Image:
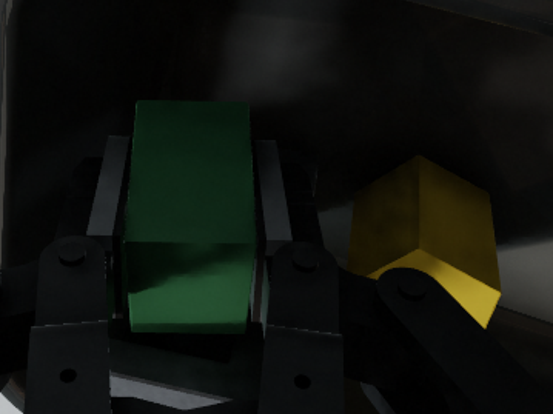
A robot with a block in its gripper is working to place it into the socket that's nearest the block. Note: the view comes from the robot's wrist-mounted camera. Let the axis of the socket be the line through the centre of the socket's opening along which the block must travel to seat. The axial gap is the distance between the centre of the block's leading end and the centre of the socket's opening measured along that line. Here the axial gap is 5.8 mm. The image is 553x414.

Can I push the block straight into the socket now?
No. Swing the block's tail end 12 degrees away from the viewer, pivoting on its leading end. Twist it 13 degrees clockwise, as seen from its tail end. Shift the block 1.9 mm toward the viewer. Then push it straight in.
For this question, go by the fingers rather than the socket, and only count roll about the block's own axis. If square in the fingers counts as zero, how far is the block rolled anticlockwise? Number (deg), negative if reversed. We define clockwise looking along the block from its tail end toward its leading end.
1
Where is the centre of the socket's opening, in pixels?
(188, 282)
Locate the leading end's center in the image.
(189, 259)
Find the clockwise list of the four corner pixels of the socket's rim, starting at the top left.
(155, 216), (258, 235), (228, 364), (105, 337)
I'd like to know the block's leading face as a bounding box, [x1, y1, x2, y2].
[130, 194, 245, 335]
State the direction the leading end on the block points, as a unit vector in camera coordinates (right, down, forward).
[-0.02, 0.74, 0.67]
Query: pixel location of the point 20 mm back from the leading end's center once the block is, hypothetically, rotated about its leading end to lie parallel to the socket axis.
(190, 198)
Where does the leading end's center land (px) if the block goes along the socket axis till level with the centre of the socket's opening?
(188, 276)
